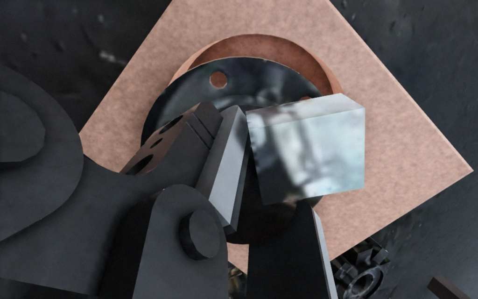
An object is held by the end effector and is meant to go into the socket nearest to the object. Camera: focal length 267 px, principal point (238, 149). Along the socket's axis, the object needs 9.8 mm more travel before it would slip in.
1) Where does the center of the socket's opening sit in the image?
(252, 136)

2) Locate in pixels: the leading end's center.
(240, 156)

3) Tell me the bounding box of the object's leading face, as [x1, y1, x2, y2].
[144, 55, 335, 230]

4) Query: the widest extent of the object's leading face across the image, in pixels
192 px

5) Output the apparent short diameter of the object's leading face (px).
173 px

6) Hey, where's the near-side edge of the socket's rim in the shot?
(265, 34)

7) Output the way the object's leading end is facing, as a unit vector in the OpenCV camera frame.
[-0.03, -0.42, 0.91]

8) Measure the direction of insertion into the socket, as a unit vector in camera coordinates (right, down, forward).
[0.08, -0.41, 0.91]

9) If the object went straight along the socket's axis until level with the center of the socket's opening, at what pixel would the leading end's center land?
(242, 145)

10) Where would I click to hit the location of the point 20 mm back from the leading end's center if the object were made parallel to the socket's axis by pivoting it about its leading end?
(236, 184)

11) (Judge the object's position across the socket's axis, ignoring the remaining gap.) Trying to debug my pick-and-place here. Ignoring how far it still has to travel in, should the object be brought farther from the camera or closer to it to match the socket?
Closer

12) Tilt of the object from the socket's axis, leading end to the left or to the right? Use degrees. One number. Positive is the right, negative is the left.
-6

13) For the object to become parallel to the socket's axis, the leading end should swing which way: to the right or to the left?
Right
